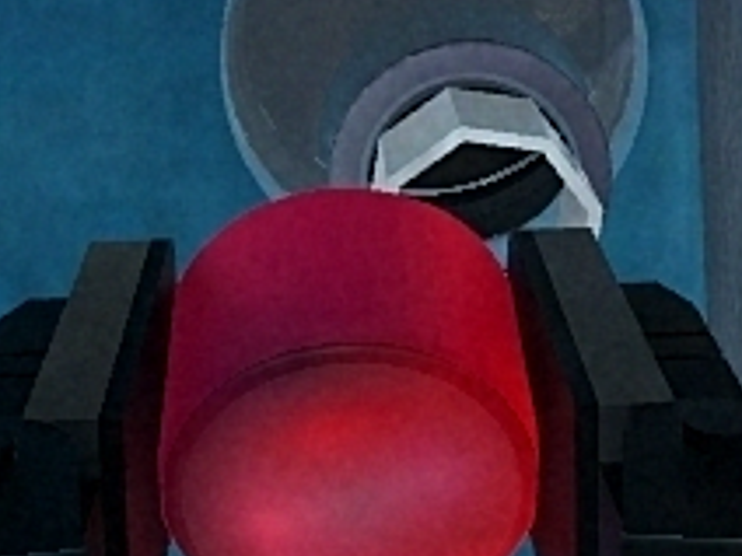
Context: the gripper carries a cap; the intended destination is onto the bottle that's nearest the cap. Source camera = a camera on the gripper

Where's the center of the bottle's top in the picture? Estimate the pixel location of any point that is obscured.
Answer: (488, 238)
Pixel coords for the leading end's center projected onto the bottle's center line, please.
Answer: (528, 367)
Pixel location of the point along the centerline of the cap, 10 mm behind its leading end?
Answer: (347, 414)
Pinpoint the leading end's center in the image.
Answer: (343, 332)
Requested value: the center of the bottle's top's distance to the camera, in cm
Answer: 19.3 cm
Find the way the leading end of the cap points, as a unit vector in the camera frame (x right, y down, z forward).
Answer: [-0.03, -0.42, 0.91]
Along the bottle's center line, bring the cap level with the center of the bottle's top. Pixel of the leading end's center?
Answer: (335, 208)
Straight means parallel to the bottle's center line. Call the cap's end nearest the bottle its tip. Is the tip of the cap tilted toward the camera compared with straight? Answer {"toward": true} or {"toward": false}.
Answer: {"toward": true}
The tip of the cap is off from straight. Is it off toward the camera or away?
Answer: toward
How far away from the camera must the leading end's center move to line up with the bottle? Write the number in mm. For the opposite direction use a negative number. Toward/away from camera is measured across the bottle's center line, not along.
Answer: 6.2
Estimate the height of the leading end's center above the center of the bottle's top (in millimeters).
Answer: 33.2
